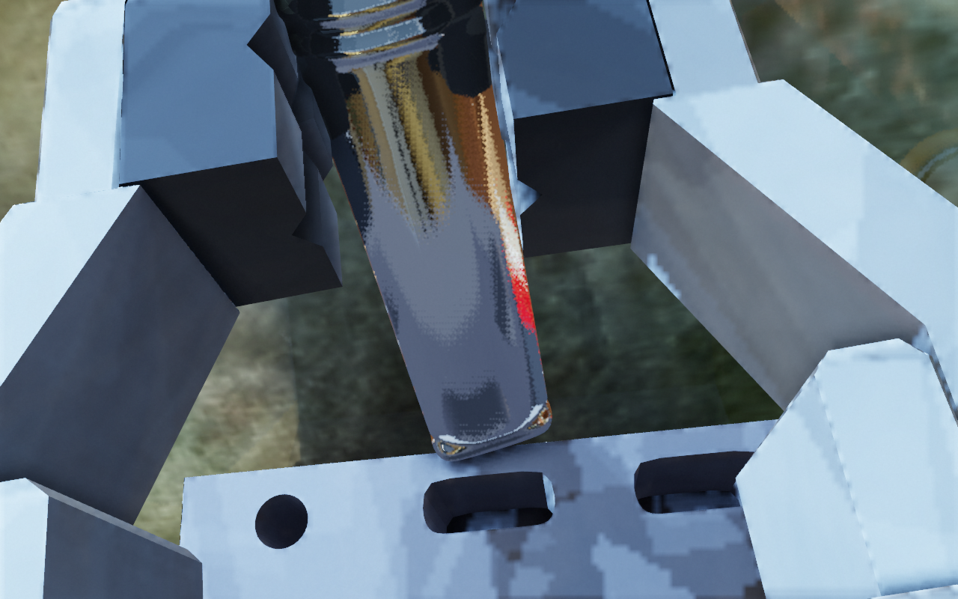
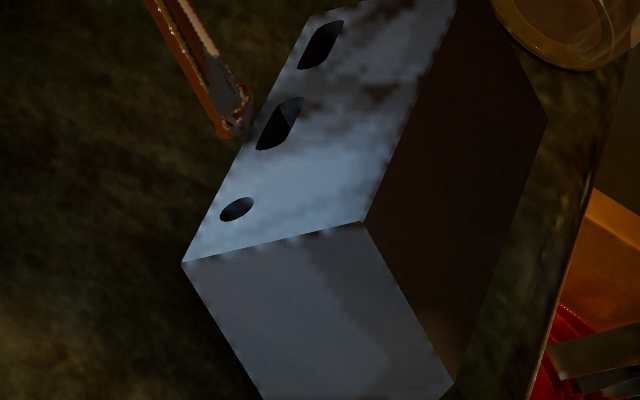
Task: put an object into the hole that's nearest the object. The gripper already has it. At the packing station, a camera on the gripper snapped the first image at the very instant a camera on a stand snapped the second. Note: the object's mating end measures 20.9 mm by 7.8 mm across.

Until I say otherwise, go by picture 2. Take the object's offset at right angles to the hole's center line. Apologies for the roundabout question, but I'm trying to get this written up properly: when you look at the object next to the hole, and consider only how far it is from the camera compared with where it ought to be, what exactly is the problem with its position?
It's too far from the camera
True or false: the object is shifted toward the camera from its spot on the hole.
False
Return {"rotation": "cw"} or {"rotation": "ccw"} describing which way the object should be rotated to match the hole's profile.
{"rotation": "cw"}
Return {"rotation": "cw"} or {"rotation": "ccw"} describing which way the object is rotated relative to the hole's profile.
{"rotation": "ccw"}
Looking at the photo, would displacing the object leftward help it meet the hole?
No
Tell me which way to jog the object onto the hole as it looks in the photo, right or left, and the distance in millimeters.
Right, 9 millimeters
